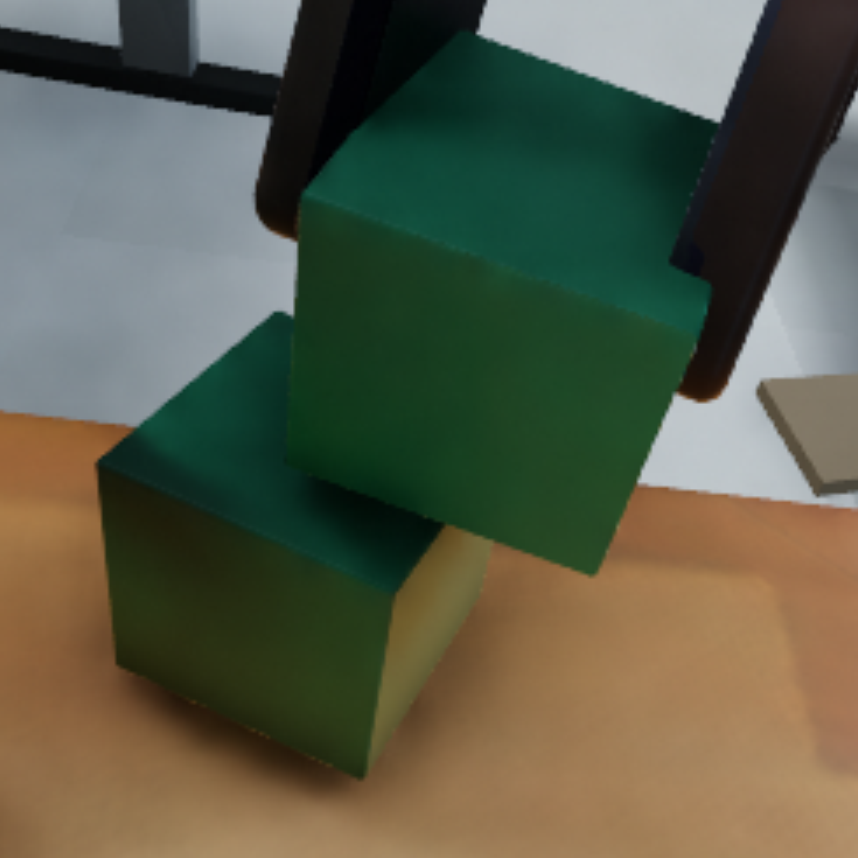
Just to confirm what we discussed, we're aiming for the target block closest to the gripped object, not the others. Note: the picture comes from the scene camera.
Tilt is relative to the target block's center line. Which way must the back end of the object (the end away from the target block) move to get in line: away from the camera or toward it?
Away from the camera

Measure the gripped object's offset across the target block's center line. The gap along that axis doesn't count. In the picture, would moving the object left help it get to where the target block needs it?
Yes

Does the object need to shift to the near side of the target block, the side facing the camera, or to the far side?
near

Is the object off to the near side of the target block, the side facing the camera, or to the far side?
far

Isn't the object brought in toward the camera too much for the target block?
No

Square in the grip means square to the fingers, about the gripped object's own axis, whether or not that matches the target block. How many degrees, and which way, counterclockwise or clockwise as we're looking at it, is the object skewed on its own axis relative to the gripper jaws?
6 degrees counterclockwise

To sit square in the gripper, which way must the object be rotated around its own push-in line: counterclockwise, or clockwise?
It must be rotated clockwise, by 6 degrees.

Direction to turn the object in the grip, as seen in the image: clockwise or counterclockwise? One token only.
clockwise

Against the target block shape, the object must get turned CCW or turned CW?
CW

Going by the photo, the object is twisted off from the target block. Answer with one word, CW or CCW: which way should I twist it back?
CW
